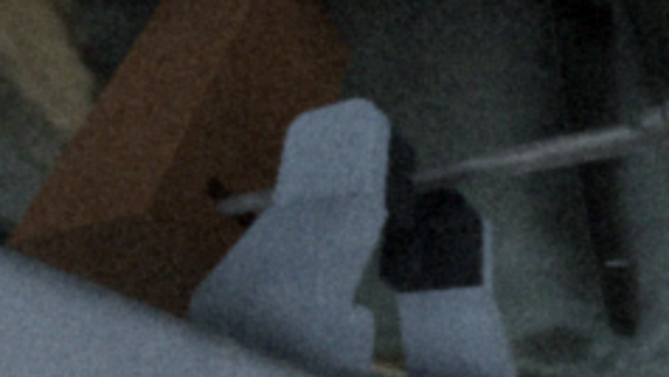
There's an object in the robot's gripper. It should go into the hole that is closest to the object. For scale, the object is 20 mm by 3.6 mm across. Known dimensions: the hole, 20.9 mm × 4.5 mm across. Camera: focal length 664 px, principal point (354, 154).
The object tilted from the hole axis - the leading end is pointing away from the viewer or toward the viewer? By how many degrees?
toward, 1°
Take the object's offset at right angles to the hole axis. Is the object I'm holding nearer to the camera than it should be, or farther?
It's farther than it should be.
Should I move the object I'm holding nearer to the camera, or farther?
I should move it nearer.
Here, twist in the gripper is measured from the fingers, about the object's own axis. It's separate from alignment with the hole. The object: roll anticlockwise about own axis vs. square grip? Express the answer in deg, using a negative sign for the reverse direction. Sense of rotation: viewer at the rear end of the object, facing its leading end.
15
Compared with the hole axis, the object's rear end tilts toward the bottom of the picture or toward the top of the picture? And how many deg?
0°
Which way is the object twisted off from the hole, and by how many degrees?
Counterclockwise, 27°
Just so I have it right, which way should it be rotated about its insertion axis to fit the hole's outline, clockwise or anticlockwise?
Clockwise
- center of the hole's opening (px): (237, 211)
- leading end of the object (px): (245, 214)
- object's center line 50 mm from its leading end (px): (458, 172)
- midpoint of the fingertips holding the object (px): (400, 163)
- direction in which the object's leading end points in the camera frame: [-0.84, 0.20, 0.50]
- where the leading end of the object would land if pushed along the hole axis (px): (243, 214)
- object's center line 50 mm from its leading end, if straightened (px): (456, 172)
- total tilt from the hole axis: 1°
